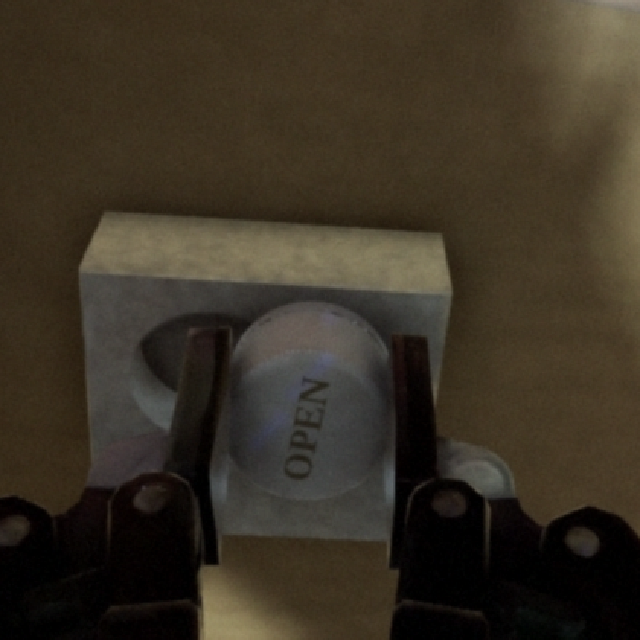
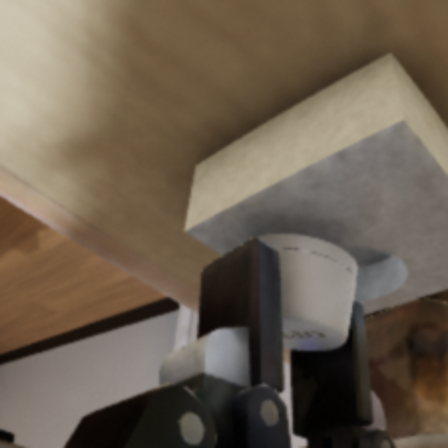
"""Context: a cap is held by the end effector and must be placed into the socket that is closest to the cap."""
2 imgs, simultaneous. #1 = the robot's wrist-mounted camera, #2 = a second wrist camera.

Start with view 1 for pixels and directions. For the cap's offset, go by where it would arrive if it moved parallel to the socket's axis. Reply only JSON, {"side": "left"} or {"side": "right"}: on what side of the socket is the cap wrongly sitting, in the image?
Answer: {"side": "right"}
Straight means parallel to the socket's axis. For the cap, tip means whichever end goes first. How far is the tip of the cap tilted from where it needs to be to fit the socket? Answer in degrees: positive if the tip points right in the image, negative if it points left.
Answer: +2°
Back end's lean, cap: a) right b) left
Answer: b
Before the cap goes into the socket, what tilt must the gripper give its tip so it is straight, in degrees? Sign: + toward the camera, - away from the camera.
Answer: +10°
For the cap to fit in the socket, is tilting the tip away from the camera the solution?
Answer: No
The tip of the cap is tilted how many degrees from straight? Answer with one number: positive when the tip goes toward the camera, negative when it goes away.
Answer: -10°
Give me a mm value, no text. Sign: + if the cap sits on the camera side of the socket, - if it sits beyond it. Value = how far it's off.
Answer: 5.9
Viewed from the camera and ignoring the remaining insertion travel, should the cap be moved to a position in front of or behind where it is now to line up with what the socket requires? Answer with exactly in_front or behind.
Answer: behind
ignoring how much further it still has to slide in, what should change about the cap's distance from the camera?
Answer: make it farther
